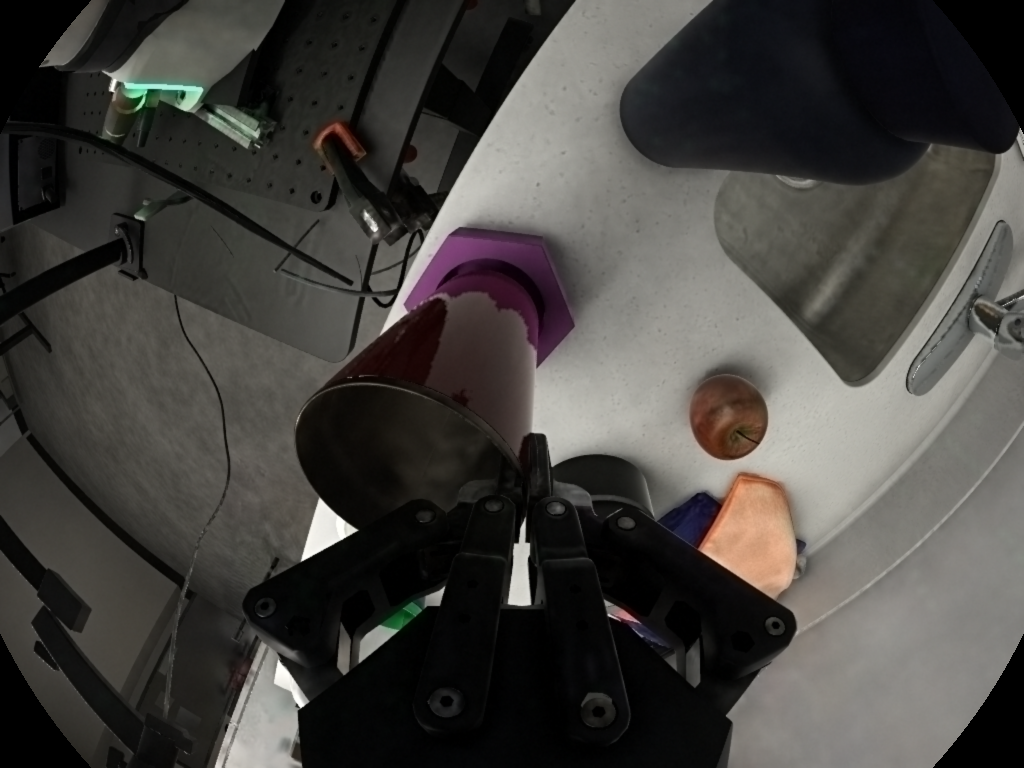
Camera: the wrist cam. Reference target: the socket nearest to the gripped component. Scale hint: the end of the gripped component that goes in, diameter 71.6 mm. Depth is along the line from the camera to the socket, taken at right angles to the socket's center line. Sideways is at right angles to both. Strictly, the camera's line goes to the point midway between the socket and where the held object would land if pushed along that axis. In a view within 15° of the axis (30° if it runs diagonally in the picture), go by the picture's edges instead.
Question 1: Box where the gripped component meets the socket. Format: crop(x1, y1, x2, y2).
crop(280, 190, 680, 590)
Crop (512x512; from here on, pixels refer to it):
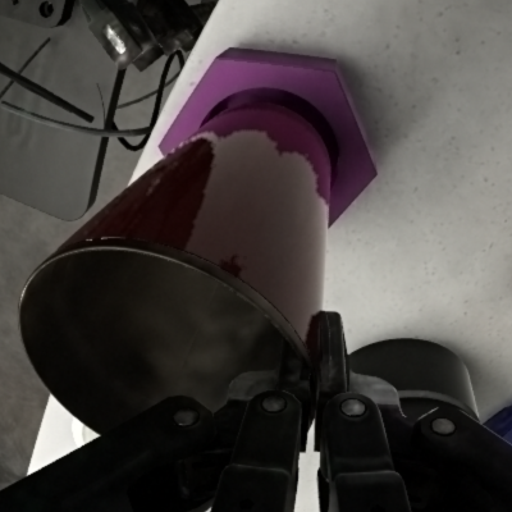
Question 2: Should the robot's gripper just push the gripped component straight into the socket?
Not yet. Swing the gripped component's rear end 3° to the right and 3° nearer to the camera, pivoting on its leading end. Shift the gripped component 3.4 mm nearer to the camera. Then push it straight in.
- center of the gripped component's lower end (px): [261, 167]
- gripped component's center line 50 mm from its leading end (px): [236, 216]
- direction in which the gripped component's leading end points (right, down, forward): [0.15, -0.54, 0.83]
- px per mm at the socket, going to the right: 2.0
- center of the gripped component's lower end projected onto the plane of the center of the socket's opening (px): [262, 164]
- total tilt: 4°
